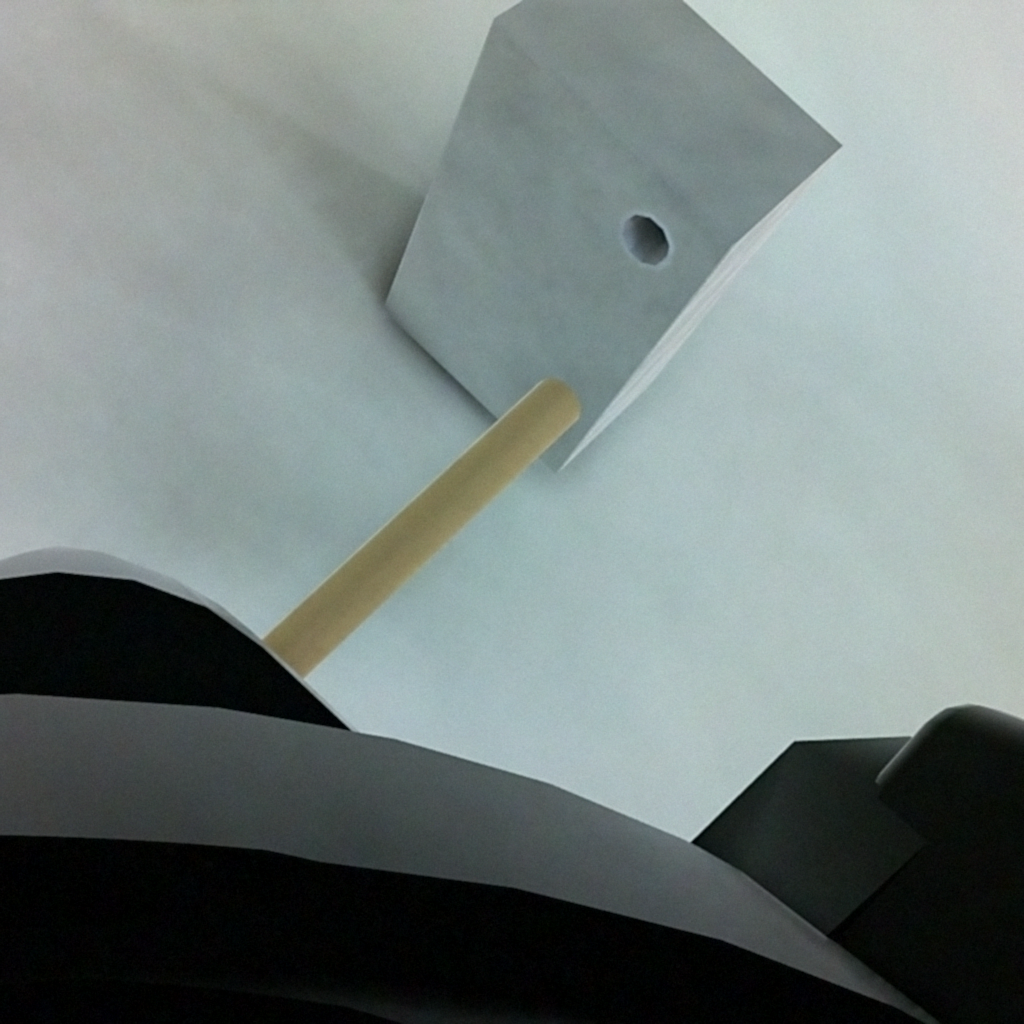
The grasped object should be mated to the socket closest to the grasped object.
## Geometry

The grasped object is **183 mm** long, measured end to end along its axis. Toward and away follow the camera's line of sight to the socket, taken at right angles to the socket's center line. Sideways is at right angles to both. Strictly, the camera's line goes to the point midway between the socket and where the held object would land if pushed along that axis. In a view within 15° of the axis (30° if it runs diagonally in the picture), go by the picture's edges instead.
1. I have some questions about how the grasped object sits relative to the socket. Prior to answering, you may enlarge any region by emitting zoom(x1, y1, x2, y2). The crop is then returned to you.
zoom(280, 120, 800, 640)
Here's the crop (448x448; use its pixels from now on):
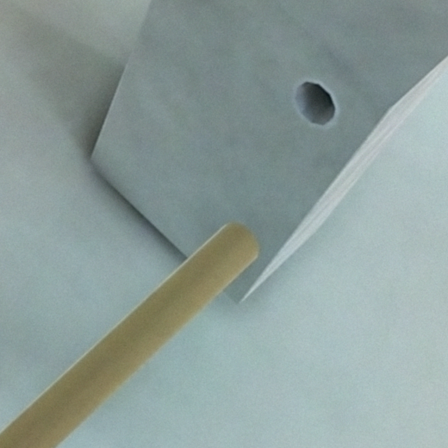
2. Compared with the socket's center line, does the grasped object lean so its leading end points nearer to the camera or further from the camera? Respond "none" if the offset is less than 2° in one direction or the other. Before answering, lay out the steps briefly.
If it were straight, the grasped object would be seen about 55° from end-on
It's seen about 51° from end-on
Its tail end leans 55 - 51 = 4° nearer to the camera, so its leading end points further from the camera
Answer: further
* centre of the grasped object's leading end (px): (240, 241)
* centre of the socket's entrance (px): (315, 103)
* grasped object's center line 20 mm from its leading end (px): (156, 319)
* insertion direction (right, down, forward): [0.63, -0.60, 0.50]
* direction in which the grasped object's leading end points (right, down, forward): [0.60, -0.59, 0.55]
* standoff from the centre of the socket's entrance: 28.7 mm
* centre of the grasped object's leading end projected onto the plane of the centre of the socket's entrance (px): (348, 143)
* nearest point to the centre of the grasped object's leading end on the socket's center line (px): (203, 198)
